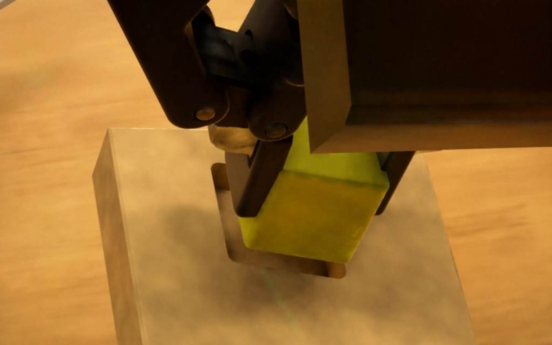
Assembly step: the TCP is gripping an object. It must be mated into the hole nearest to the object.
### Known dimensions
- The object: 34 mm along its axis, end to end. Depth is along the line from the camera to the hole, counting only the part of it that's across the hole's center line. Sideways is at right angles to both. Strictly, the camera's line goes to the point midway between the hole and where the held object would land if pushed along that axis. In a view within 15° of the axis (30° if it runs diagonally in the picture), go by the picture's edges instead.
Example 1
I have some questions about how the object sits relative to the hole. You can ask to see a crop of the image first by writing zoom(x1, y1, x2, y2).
zoom(140, 95, 390, 345)
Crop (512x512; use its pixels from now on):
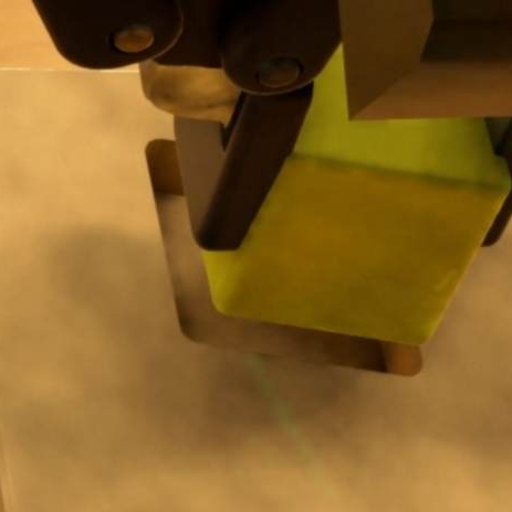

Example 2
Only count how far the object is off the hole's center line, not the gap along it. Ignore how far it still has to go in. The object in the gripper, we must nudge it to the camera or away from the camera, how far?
Away from the camera, 3 mm.

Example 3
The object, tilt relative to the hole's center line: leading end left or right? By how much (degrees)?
right, 1°

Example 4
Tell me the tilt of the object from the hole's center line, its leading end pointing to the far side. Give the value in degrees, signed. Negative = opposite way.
0
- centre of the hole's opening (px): (282, 256)
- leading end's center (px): (302, 240)
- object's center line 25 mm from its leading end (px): (356, 123)
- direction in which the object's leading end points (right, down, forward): [-0.26, 0.59, 0.77]
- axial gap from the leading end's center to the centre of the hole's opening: 9 mm
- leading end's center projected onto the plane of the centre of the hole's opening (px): (284, 277)
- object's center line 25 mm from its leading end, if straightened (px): (359, 125)
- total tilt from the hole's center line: 1°
